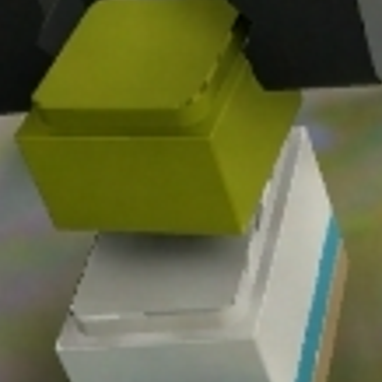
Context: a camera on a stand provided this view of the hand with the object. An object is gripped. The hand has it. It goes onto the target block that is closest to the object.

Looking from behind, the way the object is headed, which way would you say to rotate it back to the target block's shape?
Counterclockwise.

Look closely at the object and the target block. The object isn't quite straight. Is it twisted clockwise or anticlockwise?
clockwise

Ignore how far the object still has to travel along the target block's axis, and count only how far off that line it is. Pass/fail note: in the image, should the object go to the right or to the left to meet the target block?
To the left

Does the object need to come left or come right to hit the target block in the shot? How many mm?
Left, 1.6 mm

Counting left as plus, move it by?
1.6 mm

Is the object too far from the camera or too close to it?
Too far from the camera, by 1.8 mm.

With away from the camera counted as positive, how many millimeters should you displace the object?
-1.8 mm
